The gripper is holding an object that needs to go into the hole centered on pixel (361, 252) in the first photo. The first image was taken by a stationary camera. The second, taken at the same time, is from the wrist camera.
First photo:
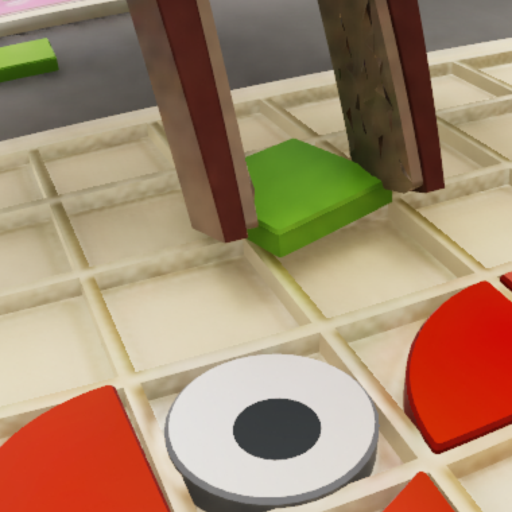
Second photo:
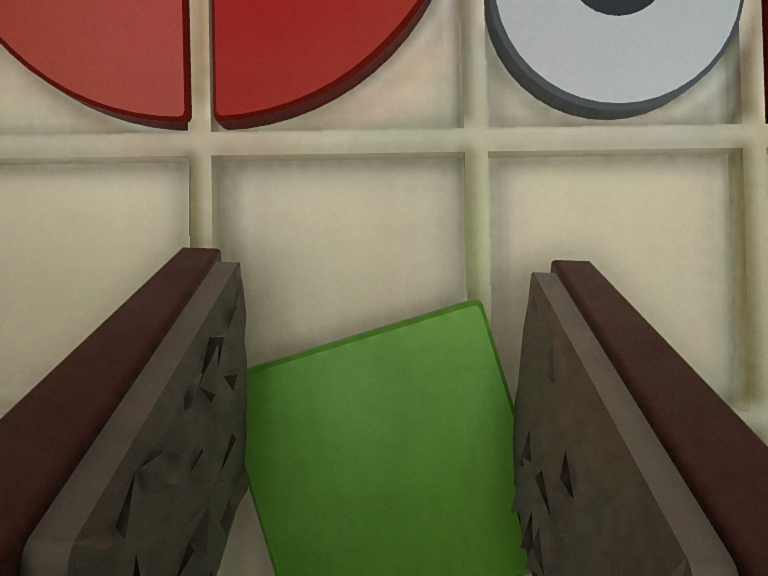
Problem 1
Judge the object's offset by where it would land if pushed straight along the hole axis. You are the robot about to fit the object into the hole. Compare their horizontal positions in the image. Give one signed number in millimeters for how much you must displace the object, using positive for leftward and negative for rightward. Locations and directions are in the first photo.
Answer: -12.2 mm
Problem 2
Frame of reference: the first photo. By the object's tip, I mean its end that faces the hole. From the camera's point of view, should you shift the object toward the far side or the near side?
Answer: The near side
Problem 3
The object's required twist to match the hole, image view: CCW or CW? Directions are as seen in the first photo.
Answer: CW
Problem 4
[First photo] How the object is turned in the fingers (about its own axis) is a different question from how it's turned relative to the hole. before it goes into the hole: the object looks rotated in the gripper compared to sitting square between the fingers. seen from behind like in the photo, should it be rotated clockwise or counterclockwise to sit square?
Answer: clockwise
